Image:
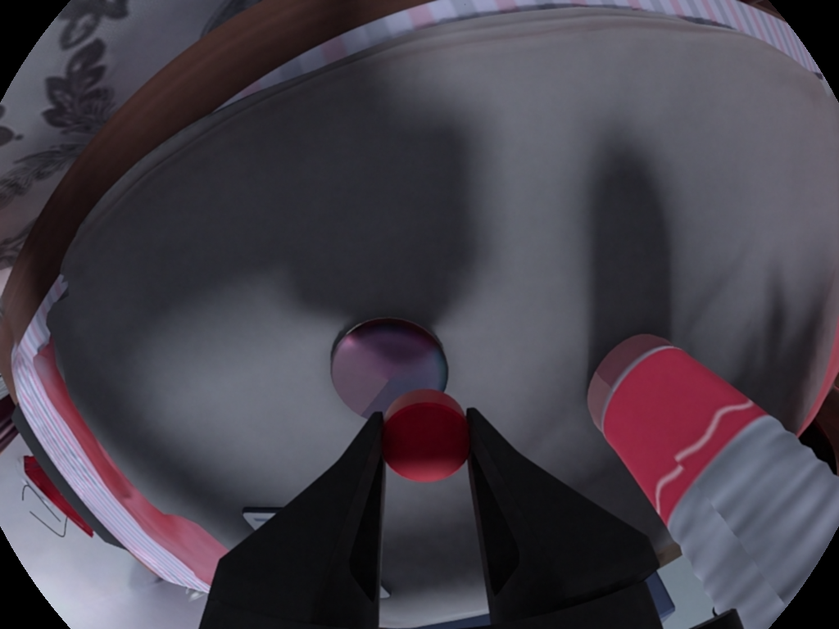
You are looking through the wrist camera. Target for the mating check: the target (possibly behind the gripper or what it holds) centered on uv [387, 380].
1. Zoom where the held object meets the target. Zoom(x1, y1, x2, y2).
zoom(170, 200, 520, 550)
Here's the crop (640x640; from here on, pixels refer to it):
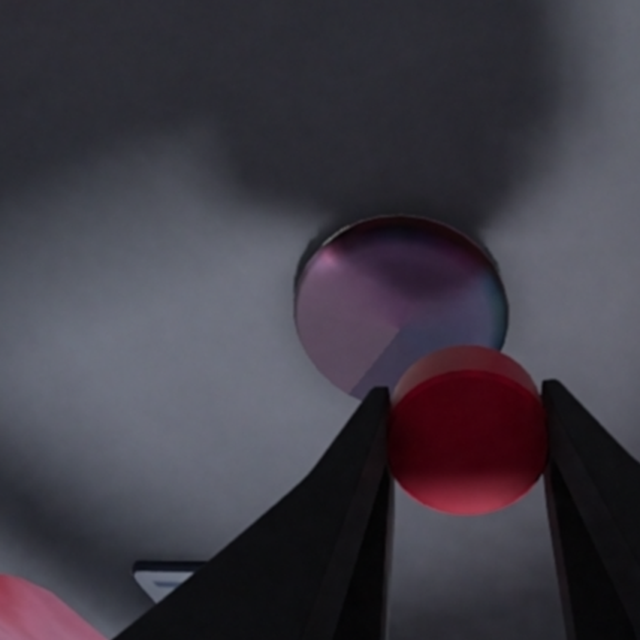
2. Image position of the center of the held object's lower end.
x=466, y=415
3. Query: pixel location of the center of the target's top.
x=397, y=330
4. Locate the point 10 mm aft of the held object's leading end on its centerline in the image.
x=467, y=439
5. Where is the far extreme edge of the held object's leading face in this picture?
x=461, y=479
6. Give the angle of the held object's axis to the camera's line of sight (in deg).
25.7°
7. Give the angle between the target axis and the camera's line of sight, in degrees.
30.8°
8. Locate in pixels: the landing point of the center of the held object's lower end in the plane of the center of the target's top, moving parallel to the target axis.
x=461, y=330
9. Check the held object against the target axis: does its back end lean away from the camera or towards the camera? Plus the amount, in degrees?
towards, 13.1°
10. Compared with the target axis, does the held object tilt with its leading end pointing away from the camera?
yes
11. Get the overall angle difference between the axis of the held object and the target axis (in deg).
13.1°
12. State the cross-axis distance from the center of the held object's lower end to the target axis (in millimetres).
15.7 mm
